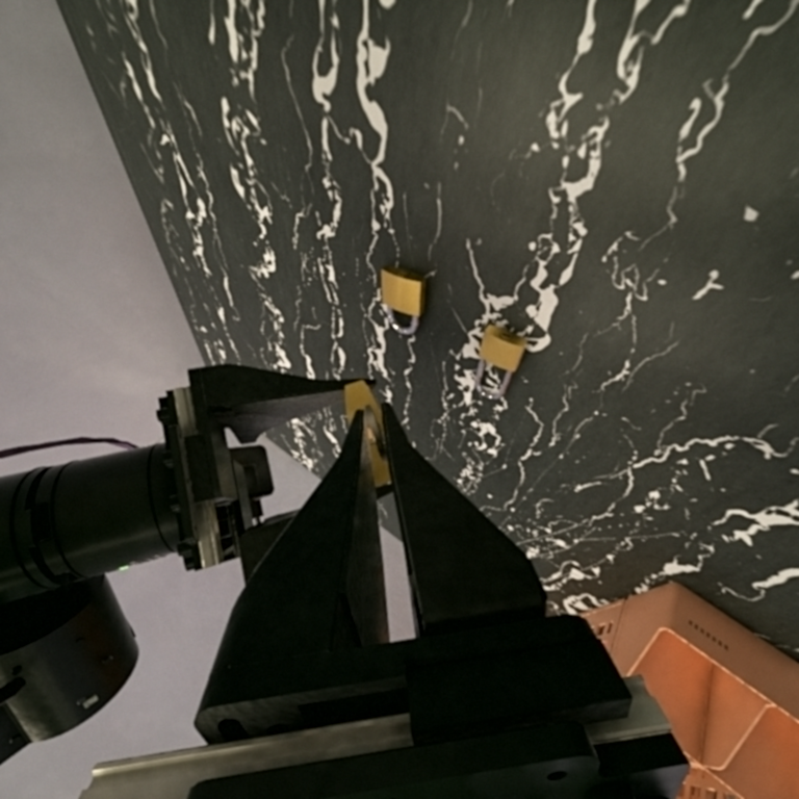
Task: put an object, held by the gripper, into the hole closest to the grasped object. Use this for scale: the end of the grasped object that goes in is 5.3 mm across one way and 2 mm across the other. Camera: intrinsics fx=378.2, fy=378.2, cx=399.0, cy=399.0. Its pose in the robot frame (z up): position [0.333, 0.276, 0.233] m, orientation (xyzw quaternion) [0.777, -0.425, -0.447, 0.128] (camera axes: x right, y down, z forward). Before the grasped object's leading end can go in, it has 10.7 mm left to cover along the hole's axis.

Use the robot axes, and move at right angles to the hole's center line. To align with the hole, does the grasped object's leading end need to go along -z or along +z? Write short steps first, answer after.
Move right ≈ -7.5 mm, along [0.31, -0.78, -0.55]
Move toward the bottom of the picture ≈ -4.5 mm, along [-0.38, -0.63, 0.68]
z: -7.5 × -0.55 + -4.5 × 0.68 = 1.1 mm
Answer: +z
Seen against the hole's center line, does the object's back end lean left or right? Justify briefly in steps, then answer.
Leading end at x=382, y=439
30 mm back along its center line: x=377, y=434
If it were straight, that would be at x=371, y=431
The difference has a component of 6.2 px right
At about 2.96 px/mm, that's 6.2 / 2.96 = 2.1 mm
Its back end leans asin(2.1 / 30) = 4° that way, so its leading end points left
Answer: right
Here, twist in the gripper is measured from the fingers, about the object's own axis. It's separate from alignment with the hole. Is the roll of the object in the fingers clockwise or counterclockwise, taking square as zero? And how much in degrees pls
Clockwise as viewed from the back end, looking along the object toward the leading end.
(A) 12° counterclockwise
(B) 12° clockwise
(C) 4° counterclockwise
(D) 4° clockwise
A
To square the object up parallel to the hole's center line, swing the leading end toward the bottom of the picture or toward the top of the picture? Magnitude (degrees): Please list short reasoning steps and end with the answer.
Leading end at x=382, y=439
30 mm back along its center line: x=377, y=434
If it were straight, that would be at x=371, y=431
The difference has a component of 3.1 px toward the bottom of the picture
At about 2.98 px/mm, that's 3.1 / 2.98 = 1.0 mm
Its back end leans asin(1.0 / 30) = 2° that way, so its leading end points toward the top of the picture
Answer: down, 2°
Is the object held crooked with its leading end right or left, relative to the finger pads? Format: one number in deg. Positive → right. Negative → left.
-1
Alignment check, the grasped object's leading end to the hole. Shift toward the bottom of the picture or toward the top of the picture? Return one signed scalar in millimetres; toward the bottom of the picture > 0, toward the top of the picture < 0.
-4.5
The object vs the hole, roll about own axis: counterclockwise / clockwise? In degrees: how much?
counterclockwise, 2°
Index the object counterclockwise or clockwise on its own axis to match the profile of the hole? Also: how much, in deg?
clockwise, 2°
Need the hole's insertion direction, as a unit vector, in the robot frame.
[-0.87, 0.00, -0.49]
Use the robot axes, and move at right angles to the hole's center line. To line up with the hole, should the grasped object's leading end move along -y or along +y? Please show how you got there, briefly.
Move right ≈ -7.5 mm, along [0.31, -0.78, -0.55]
Move toward the bottom of the picture ≈ -4.5 mm, along [-0.38, -0.63, 0.68]
y: -7.5 × -0.78 + -4.5 × -0.63 = 8.7 mm
Answer: +y
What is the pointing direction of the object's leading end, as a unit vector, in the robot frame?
[-0.88, 0.08, -0.47]
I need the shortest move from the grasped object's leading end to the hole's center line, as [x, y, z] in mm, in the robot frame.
[-0.6, 8.7, 1.1]
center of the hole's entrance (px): x=368, y=431
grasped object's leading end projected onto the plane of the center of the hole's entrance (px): x=385, y=441
